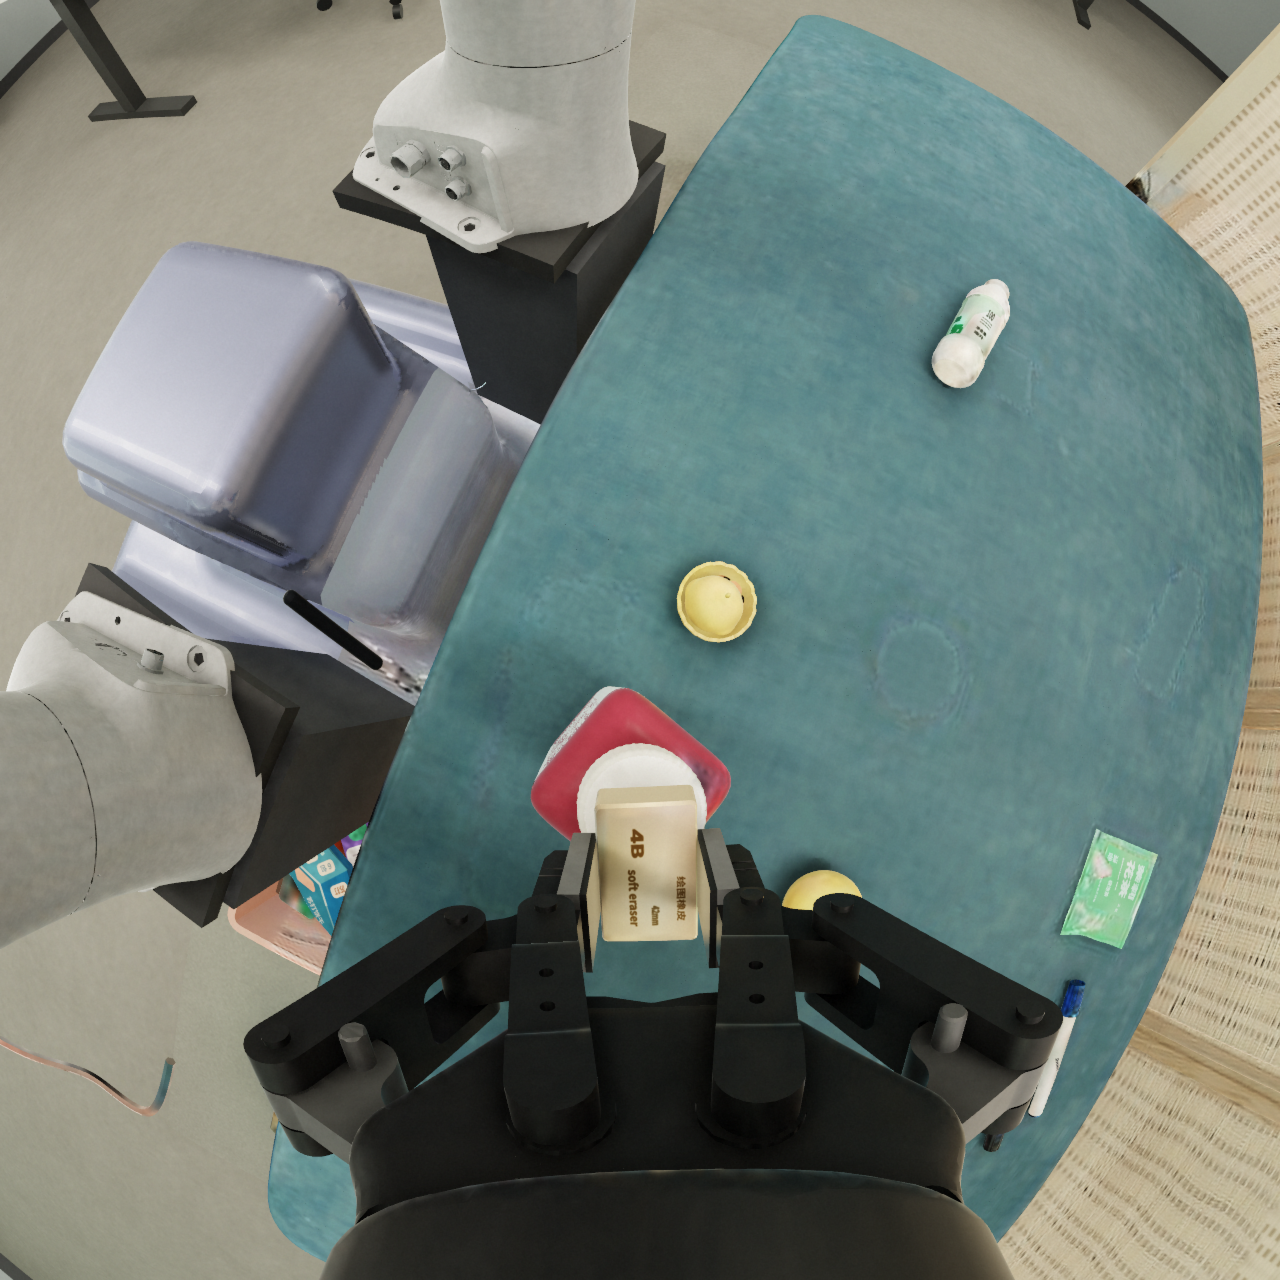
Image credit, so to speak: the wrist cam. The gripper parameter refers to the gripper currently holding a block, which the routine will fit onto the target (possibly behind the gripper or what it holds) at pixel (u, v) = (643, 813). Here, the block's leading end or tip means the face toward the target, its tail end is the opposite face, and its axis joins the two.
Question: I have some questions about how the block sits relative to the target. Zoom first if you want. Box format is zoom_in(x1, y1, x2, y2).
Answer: zoom_in(470, 720, 800, 1050)
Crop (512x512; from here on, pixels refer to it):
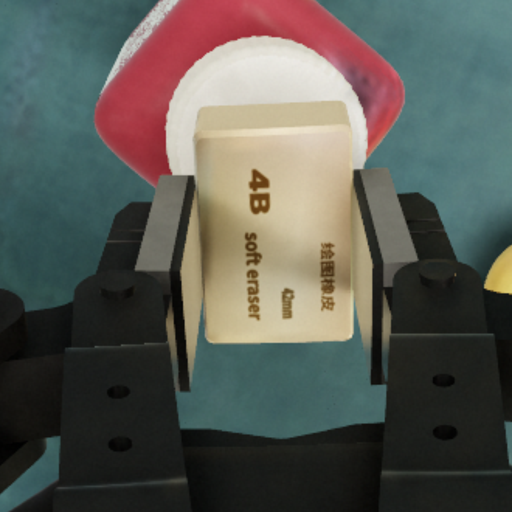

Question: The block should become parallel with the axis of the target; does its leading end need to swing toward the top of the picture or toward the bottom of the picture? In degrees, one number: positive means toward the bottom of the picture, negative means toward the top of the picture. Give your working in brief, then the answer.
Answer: Leading end at [275, 211]
10 mm back along its center line: [275, 236]
If it were straight, that would be at [281, 226]
The difference has a component of 10.1 px toward the bottom of the picture
At about 5.36 px/mm, that's 10.1 / 5.36 = 1.9 mm
Its tail end leans asin(1.9 / 10) = 11° that way, so its leading end points toward the top of the picture
Answer: 11

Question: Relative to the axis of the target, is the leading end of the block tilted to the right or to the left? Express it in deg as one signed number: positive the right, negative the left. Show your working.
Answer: Leading end at [275, 211]
10 mm back along its center line: [275, 236]
If it were straight, that would be at [281, 226]
The difference has a component of 5.3 px to the left
At about 5.7 px/mm, that's 5.3 / 5.7 = 0.9 mm
Its tail end leans asin(0.9 / 10) = 5° that way, so its leading end points to the right
Answer: 5

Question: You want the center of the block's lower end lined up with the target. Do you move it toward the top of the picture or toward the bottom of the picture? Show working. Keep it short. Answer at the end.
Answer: Leading end at [275, 211], target at [269, 145]
Gap along the axis ≈ 11.0 mm
Pushed straight on, it lands at [269, 196]
Its miss has a component of 50.8 px toward the bottom of the picture
Scale that way ≈ 4.93 px/mm
Offset = 50.8 / 4.93 = 10.3 mm
Answer: Up

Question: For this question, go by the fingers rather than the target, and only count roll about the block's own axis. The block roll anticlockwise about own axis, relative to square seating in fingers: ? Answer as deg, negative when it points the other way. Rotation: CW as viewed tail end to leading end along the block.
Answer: 0

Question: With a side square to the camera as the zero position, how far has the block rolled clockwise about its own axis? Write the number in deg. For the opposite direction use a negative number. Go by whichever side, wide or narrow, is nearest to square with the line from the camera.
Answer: -1

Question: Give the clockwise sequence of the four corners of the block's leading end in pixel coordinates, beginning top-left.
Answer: [196, 104], [346, 99], [348, 306], [209, 311]

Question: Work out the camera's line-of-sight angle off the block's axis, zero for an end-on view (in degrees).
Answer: 27°

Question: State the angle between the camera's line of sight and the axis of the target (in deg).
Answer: 13°

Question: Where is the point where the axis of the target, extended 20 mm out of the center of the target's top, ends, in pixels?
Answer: [280, 169]
